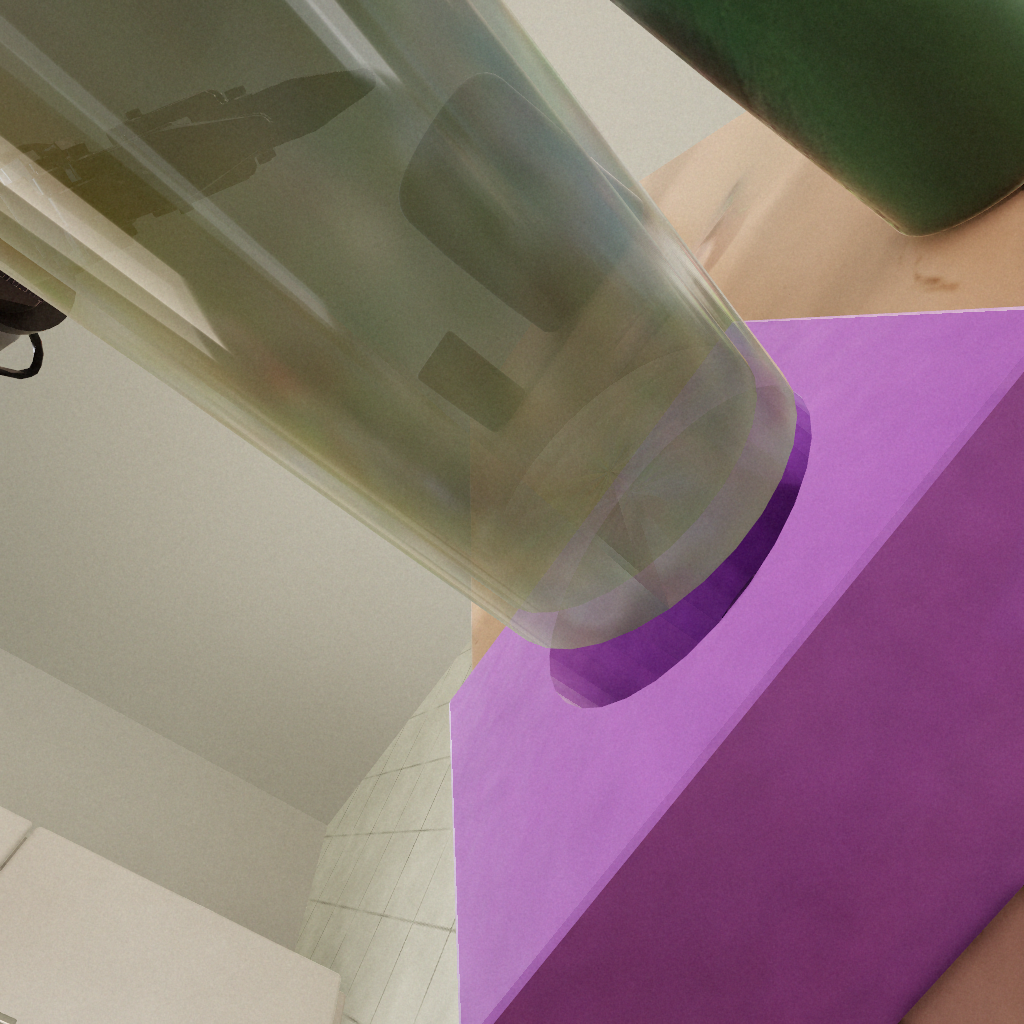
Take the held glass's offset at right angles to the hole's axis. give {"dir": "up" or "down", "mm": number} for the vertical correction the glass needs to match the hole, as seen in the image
{"dir": "down", "mm": 3.4}
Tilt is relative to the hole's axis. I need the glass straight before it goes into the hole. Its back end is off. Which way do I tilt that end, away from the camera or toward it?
Away from the camera.
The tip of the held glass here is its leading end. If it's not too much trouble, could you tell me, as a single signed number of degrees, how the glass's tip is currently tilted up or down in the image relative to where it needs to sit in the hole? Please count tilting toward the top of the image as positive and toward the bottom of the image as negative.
-6.9°
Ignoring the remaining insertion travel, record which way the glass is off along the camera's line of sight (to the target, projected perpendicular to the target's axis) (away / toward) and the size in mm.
Toward, 2.4 mm
